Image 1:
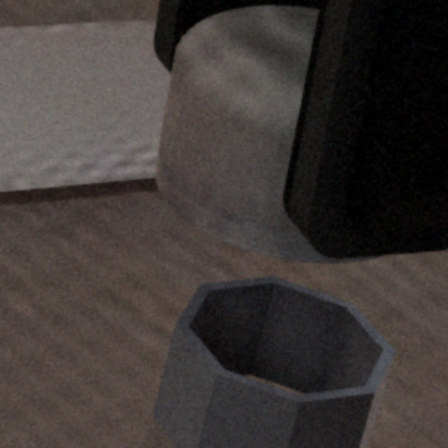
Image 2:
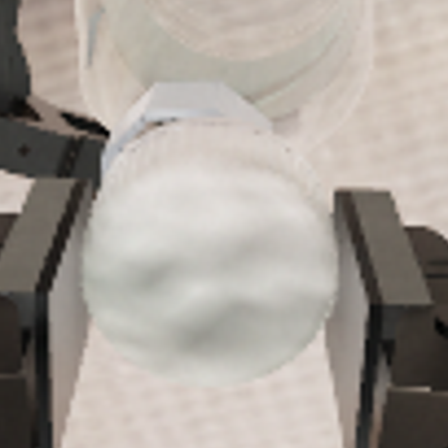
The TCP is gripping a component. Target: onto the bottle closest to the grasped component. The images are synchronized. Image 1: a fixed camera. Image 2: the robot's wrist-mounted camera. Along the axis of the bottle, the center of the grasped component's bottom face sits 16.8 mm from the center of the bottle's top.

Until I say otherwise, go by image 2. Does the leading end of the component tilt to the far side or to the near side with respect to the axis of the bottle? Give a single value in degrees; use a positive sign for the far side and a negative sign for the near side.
2

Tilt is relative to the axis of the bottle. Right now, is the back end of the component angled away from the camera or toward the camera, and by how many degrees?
Toward the camera, 2 degrees

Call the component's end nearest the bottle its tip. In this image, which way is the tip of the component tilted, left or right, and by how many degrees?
Left, 3 degrees

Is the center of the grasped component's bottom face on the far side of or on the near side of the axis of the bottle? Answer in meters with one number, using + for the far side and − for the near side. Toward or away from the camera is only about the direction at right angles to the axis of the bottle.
-0.0023
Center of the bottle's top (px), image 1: (286, 337)
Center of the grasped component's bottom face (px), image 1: (290, 194)
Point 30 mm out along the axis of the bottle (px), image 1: (345, 119)
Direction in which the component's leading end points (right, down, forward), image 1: [-0.18, 0.85, 0.50]
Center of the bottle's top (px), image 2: (186, 187)
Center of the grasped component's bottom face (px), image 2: (211, 227)
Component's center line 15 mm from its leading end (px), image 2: (209, 274)
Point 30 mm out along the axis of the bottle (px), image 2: (163, 279)
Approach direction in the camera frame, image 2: [0.06, -0.30, 0.95]
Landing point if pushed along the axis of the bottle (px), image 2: (219, 180)
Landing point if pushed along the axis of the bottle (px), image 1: (258, 314)
